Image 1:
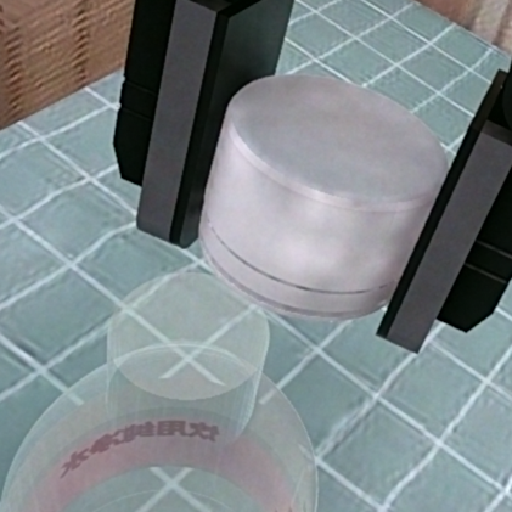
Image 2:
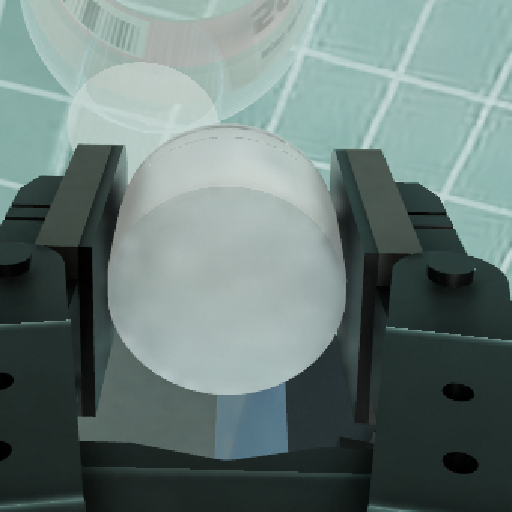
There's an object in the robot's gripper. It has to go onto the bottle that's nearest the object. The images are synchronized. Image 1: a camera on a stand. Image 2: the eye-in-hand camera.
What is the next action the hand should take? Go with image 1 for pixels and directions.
Swing the object's tail end 4° to the left and 9° nearer to the camera, pivoting on its leading end. Shift the object 14.7 mm to the left and 2.4 mm further from the camera. Then push it straight on.
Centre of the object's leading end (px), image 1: [306, 246]
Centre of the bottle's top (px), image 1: [191, 332]
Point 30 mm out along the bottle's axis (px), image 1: [207, 212]
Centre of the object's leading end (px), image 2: [227, 222]
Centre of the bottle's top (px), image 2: [143, 130]
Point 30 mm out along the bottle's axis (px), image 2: [125, 236]
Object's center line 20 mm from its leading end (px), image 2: [226, 291]
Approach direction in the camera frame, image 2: [0.04, -0.48, 0.88]
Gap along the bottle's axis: 29.1 mm
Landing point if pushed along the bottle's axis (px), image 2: [230, 120]
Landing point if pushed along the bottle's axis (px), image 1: [276, 356]
